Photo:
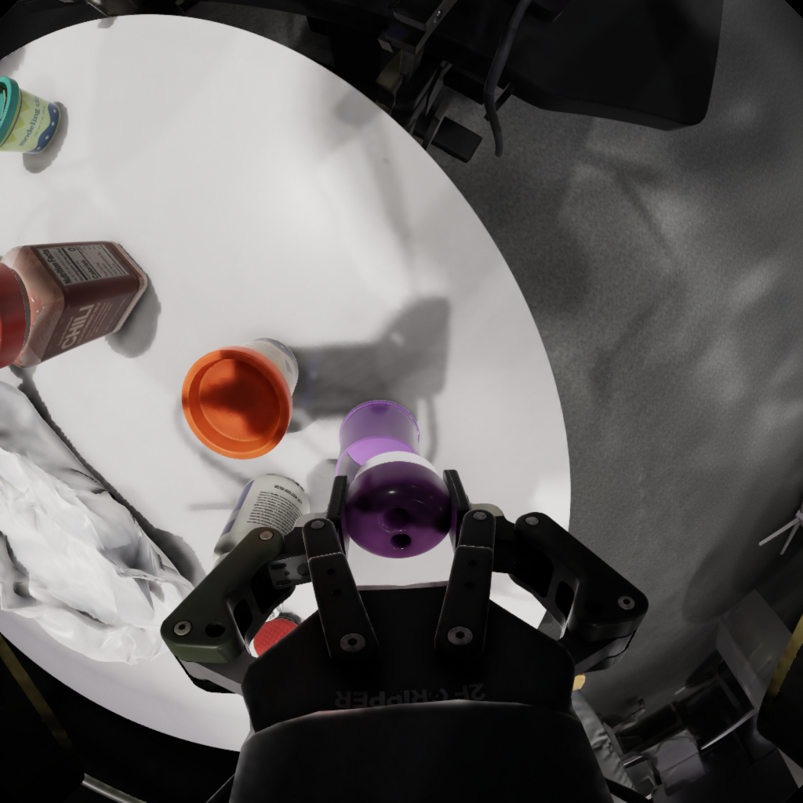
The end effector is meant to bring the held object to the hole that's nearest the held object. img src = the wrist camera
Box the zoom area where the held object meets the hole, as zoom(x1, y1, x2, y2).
zoom(270, 320, 490, 540)
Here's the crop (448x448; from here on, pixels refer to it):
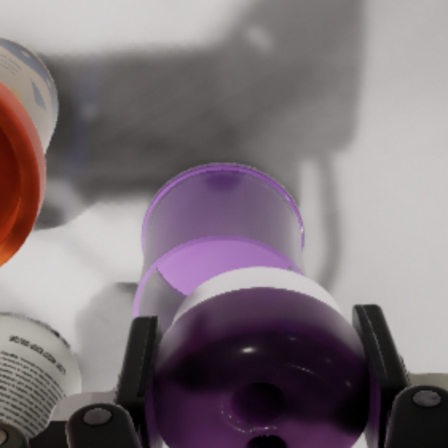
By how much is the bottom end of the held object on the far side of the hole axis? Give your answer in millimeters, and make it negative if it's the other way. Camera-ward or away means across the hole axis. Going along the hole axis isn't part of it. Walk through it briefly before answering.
Leading end at (258, 339), hole at (224, 316)
Gap along the axis ≈ 10.1 mm
Pushed straight in, it lands at (256, 316)
Its miss has a component of 1.4 px farther from the camera
Scale that way ≈ 3.52 px/mm
Offset = 1.4 / 3.52 = 0.4 mm
Answer: 0.4
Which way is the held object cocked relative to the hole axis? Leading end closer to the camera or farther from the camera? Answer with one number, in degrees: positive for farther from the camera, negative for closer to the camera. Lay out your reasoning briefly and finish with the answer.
Leading end at (258, 339)
20 mm back along its center line: (261, 399)
If it were straight, that would be at (263, 393)
The difference has a component of 5.3 px farther from the camera
At about 3.75 px/mm, that's 5.3 / 3.75 = 1.4 mm
Its back end leans asin(1.4 / 20) = 4° that way, so its leading end points closer to the camera
Answer: -4
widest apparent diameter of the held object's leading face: 175 px
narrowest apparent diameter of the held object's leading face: 136 px
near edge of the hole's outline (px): (219, 239)
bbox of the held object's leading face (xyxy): [170, 266, 345, 403]
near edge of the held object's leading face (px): (255, 266)
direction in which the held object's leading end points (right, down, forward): [-0.04, -0.43, 0.90]
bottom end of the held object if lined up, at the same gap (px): (224, 340)
